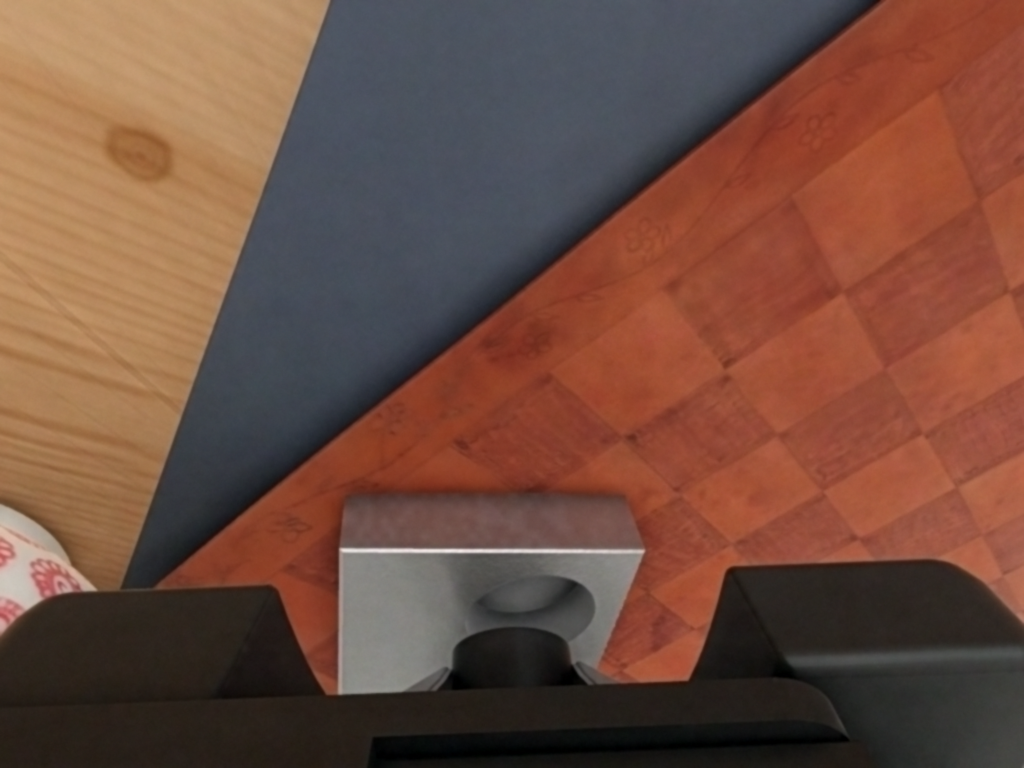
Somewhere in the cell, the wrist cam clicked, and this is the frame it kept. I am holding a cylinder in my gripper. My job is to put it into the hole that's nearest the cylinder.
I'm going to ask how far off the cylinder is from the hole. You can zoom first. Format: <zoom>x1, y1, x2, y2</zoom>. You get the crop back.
<zoom>360, 428, 700, 768</zoom>
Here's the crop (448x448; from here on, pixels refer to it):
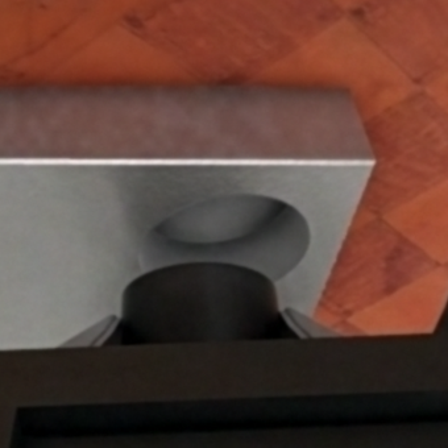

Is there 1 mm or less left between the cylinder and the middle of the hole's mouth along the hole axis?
no

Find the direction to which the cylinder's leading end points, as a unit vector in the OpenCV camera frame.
[-0.04, -0.70, 0.71]

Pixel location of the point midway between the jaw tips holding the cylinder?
[195, 332]

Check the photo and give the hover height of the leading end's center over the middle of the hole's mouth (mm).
8.7 mm

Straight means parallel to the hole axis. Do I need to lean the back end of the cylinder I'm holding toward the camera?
Yes.

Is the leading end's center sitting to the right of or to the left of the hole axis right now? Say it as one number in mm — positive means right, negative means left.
-6.2

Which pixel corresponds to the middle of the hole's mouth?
[225, 249]

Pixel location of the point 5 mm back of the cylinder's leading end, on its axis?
[200, 323]

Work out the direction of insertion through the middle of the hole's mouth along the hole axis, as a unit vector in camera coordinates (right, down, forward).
[-0.13, -0.58, 0.80]

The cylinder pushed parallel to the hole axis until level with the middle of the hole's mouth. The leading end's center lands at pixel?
[193, 254]

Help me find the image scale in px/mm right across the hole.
5.2

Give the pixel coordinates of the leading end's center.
[199, 295]
